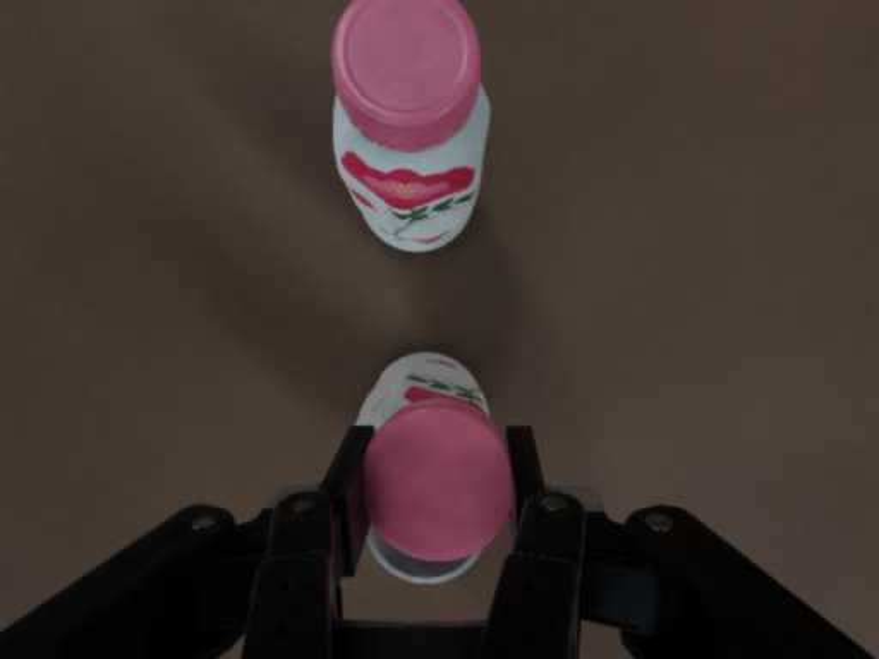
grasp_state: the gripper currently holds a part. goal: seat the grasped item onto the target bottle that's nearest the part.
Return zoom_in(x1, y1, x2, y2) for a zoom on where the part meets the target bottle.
zoom_in(250, 260, 620, 630)
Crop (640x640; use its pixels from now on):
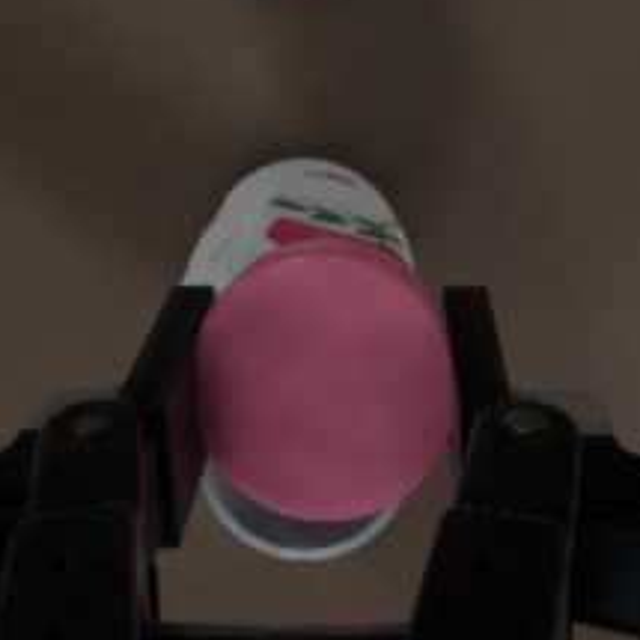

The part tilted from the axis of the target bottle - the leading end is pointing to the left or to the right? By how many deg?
Right, 5 degrees

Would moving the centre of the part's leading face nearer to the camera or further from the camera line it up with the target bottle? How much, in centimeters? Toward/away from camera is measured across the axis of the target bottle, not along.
Further, 1.5 cm

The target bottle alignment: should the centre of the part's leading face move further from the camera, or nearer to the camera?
Further

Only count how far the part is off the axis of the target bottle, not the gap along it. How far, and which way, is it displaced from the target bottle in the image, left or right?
4 mm right
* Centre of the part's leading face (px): x=327, y=366
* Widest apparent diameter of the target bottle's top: 219 px
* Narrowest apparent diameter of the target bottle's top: 214 px
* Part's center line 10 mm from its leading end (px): x=323, y=384
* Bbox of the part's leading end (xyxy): [200, 238, 457, 495]
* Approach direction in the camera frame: [-0.02, -0.03, 1.00]
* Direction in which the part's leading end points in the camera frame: [0.06, -0.01, 1.00]
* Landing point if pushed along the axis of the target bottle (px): x=327, y=362
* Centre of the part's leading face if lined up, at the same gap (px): x=305, y=460
